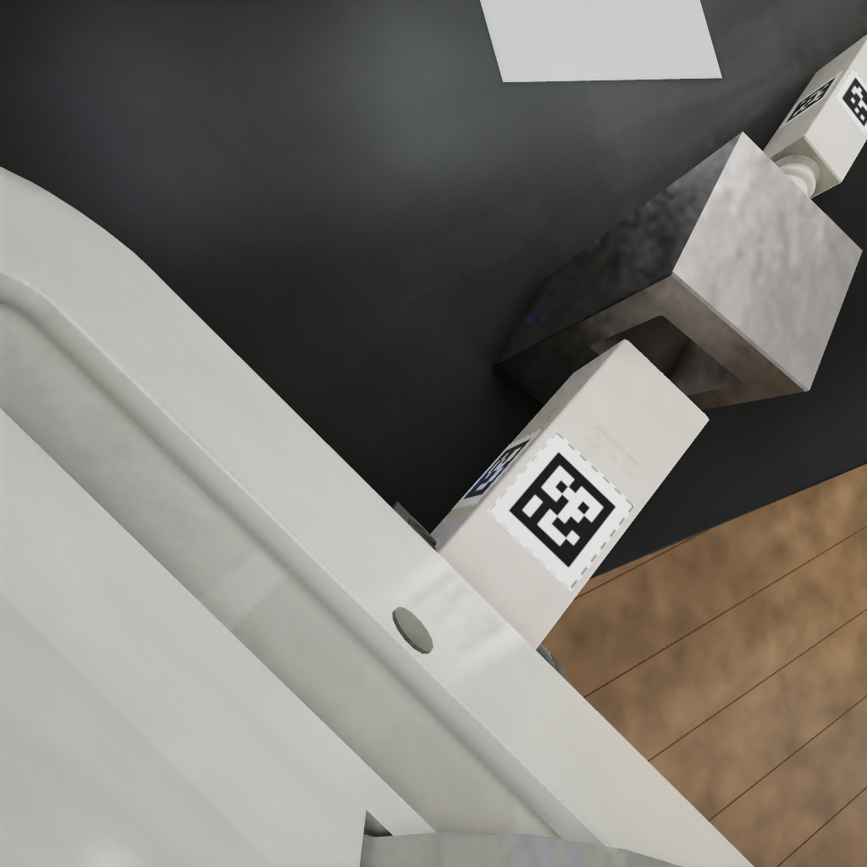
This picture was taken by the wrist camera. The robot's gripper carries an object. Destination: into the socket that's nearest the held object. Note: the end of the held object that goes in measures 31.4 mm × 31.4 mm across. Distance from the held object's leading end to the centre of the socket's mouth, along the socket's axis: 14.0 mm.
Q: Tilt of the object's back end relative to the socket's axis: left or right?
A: left
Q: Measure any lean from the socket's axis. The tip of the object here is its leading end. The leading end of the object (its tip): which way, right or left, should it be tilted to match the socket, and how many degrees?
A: Left, 11°
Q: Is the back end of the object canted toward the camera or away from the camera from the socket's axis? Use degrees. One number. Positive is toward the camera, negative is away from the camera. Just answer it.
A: 5
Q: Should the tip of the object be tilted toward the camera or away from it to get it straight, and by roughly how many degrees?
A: Toward the camera, 5°
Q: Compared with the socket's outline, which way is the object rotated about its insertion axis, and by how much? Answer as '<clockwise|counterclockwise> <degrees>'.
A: counterclockwise 9
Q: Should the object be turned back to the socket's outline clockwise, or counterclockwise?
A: clockwise
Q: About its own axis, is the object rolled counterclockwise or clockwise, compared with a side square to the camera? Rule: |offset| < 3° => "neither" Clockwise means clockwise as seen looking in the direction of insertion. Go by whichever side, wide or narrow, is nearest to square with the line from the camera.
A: clockwise
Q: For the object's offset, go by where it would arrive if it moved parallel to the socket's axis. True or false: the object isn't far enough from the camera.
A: True
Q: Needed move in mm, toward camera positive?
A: -2.7 mm
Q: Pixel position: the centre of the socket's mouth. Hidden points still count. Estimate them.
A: (660, 363)
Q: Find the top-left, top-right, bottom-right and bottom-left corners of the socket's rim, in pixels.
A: (588, 346), (661, 314), (743, 383), (658, 401)
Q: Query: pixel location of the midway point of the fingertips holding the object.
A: (456, 602)
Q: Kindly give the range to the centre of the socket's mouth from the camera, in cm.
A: 17.1 cm
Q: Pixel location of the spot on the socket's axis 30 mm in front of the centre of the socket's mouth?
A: (620, 445)
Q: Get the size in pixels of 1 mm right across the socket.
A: 3.5
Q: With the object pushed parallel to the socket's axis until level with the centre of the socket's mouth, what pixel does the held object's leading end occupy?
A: (653, 355)
